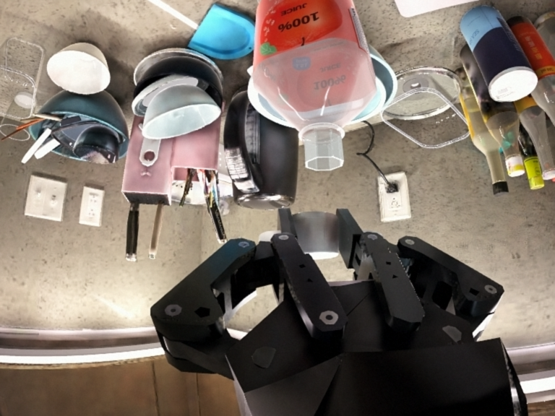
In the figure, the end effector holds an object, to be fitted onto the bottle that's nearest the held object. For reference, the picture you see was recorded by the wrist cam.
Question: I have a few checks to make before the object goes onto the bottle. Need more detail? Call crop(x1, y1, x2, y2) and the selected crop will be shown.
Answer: crop(270, 110, 420, 260)
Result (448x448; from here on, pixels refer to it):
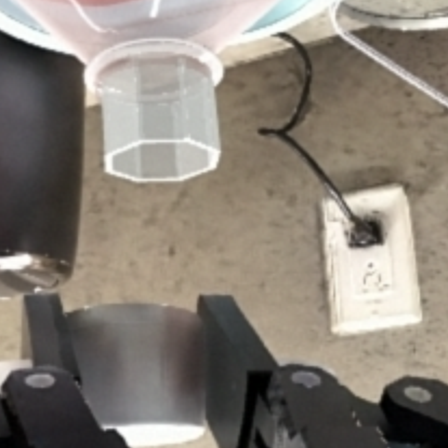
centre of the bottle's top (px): [161, 162]
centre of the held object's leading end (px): [124, 324]
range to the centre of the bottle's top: 18.4 cm
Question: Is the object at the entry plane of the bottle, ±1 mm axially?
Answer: no
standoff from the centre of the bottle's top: 37 mm
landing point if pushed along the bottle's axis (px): [118, 158]
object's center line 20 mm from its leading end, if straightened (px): [126, 420]
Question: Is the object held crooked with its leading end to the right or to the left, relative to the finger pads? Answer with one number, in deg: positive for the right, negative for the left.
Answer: 1
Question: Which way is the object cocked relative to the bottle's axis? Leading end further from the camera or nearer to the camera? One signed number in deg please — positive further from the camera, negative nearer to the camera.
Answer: 5
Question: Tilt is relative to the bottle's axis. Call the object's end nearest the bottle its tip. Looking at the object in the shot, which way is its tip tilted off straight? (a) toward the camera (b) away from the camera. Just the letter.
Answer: b
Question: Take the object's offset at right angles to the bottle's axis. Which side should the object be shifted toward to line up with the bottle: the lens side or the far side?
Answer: the far side
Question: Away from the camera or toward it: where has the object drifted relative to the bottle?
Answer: Toward it
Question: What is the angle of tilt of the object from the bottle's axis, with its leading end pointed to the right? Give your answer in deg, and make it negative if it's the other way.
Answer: -1
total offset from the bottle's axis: 10 mm
